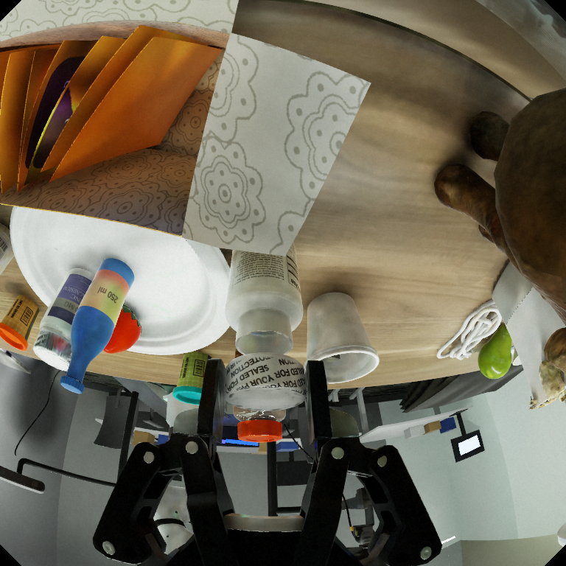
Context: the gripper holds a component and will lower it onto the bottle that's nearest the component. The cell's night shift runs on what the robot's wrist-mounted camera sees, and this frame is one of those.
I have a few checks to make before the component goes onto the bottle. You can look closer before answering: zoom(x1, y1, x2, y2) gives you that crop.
zoom(170, 280, 310, 420)
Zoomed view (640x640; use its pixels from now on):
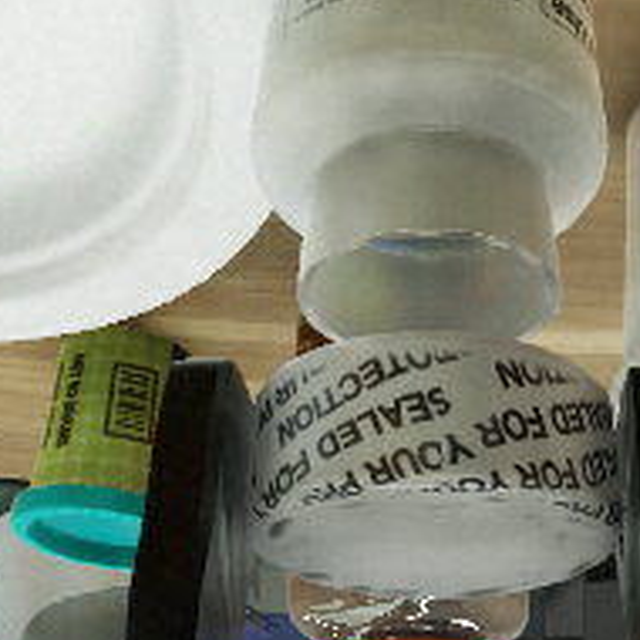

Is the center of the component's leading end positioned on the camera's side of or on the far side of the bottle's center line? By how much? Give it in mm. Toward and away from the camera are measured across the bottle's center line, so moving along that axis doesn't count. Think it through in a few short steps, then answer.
Leading end at [433, 408], bottle at [429, 302]
Gap along the axis ≈ 14.8 mm
Pushed straight on, it lands at [432, 293]
Its miss has a component of 9.3 px towards the camera
Scale that way ≈ 4.3 px/mm
Offset = 9.3 / 4.3 = 2.2 mm
Final answer: Camera's side, 2.2 mm

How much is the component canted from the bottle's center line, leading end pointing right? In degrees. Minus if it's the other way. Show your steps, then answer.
Leading end at [433, 408]
10 mm back along its center line: [434, 492]
If it were straight, that would be at [435, 492]
The difference has a component of 1.0 px left
At about 9.51 px/mm, that's 1.0 / 9.51 = 0.1 mm
Its rear end leans asin(0.1 / 10) = 1° that way, so its leading end points right
Final answer: 1

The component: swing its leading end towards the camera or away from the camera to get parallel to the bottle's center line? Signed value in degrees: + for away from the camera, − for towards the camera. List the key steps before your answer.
If it were straight, the component would be seen about 65° from end-on
It's seen about 64° from end-on
Its rear end leans 65 - 64 = 1° towards the camera, so its leading end points away from the camera
Final answer: -1

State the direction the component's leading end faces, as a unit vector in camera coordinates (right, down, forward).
[-0.04, -0.72, 0.70]
